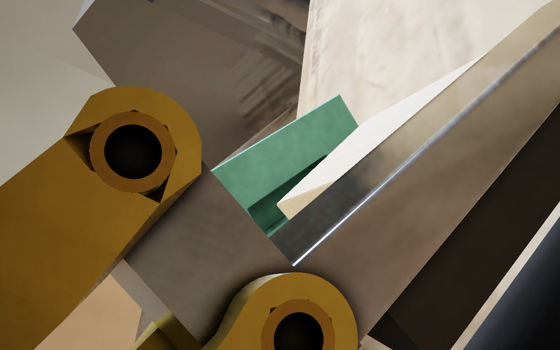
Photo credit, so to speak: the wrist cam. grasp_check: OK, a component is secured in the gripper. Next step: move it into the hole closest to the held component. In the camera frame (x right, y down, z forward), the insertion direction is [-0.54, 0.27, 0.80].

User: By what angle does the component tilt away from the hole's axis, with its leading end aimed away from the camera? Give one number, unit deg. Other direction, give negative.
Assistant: +14

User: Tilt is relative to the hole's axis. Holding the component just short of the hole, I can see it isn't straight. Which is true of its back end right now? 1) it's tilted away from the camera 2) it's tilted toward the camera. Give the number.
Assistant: 2

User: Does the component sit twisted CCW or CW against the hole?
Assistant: It sits twisted 9° CCW.

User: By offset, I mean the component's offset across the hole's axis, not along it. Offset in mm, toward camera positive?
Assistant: 4.2 mm

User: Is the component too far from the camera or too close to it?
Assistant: Too close to the camera, by 4.2 mm.

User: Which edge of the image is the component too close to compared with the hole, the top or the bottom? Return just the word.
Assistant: top

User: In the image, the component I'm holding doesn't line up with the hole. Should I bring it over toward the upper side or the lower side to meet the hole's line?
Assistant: lower

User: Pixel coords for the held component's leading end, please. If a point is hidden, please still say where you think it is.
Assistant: [332, 173]

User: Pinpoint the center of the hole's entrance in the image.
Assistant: [297, 192]

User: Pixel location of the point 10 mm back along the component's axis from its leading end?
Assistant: [342, 169]

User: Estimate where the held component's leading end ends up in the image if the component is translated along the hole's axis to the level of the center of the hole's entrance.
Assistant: [289, 192]

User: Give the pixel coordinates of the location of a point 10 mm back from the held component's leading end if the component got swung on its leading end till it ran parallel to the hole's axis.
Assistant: [347, 167]

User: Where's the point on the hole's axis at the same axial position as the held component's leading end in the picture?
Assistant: [340, 174]

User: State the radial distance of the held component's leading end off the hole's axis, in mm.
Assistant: 4.5
